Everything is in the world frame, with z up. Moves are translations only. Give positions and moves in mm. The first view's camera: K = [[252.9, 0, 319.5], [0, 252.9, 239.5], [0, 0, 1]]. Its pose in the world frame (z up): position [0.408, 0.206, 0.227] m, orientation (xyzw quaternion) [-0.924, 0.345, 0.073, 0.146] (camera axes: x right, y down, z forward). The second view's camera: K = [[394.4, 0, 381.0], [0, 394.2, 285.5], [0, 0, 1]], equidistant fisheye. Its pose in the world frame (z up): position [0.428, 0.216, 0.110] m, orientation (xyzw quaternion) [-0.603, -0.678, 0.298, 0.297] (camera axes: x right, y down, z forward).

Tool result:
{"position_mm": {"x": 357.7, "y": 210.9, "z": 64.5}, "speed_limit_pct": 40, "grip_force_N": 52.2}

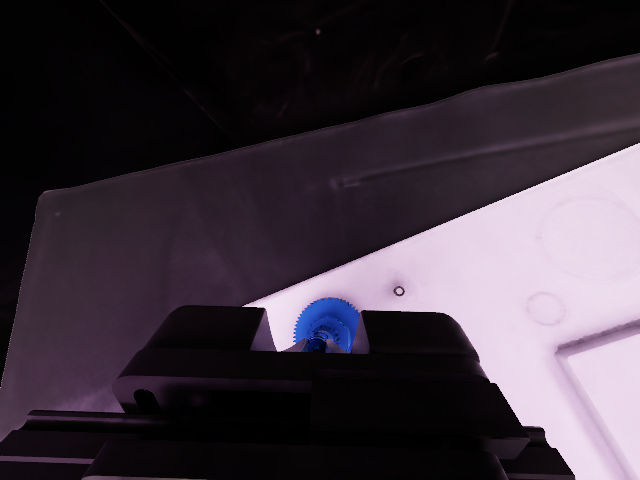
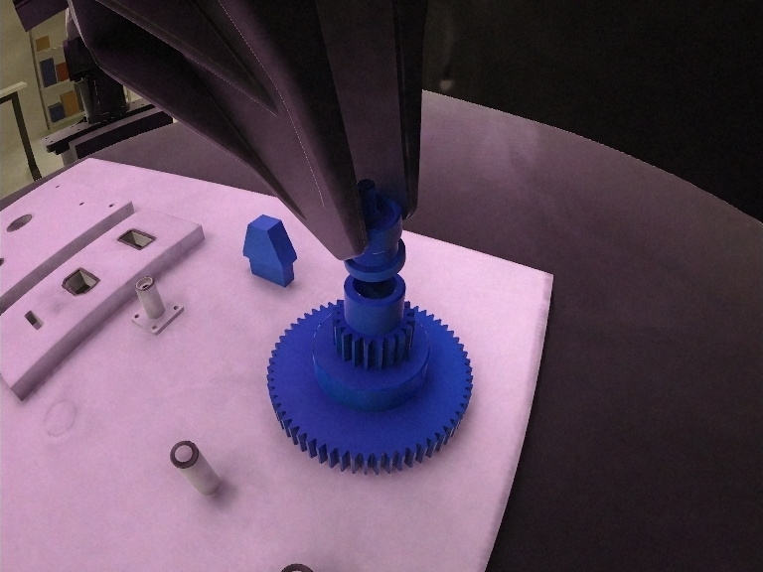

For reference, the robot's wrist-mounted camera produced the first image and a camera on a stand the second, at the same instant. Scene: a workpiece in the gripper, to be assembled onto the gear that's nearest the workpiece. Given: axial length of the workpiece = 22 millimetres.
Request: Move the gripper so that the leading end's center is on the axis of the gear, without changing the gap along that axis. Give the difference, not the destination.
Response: {"x": 0.3, "y": 0.3, "z": 0.0}
